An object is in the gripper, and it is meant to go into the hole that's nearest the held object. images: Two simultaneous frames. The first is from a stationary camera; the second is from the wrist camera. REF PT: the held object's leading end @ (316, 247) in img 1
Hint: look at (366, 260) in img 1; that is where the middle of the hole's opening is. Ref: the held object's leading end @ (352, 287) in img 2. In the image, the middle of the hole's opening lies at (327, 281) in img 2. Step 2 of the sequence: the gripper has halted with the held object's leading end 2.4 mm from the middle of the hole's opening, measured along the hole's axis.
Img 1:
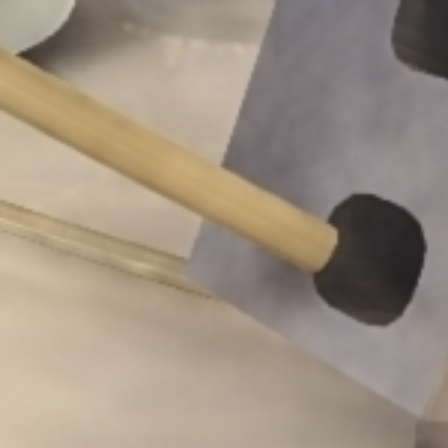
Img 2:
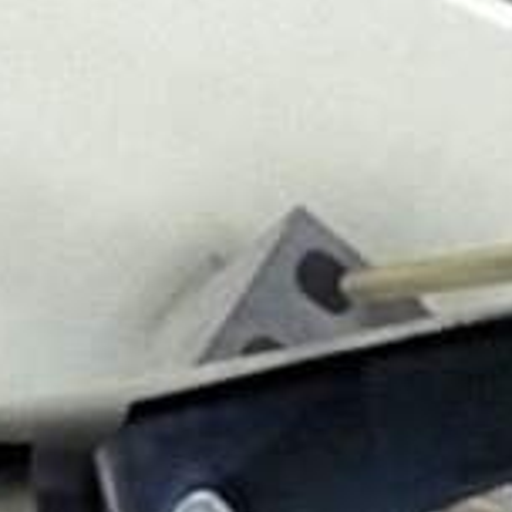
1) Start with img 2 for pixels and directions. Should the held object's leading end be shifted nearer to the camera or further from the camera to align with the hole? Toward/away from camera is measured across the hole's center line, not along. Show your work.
Img 2: leading end at (352, 287), hole at (327, 281)
Img 1: leading end at (316, 247), hole at (366, 260)
Let g be the gap along the axis, d the offset away from img 2's camera, and s the offset downward in img 2
s ≈ 3.3 mm
In img 2 it looks 2.6 mm out along the axis: 0.66 g + 0.75 d - 0.01 s = 2.6
In img 1 it looks -0.4 mm across the axis (down is positive): 0.88 d - 0.48 s = -0.4
Solving: g = 2.5 mm, d = 1.3 mm
So: nearer

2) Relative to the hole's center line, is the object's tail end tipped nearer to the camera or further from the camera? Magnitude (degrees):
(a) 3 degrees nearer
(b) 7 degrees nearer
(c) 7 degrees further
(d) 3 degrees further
b
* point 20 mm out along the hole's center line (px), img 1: (182, 227)
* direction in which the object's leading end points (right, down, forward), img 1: [0.81, 0.48, 0.35]
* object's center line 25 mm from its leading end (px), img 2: (459, 272)
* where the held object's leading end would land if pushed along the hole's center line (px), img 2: (345, 293)
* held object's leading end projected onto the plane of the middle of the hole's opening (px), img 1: (335, 250)
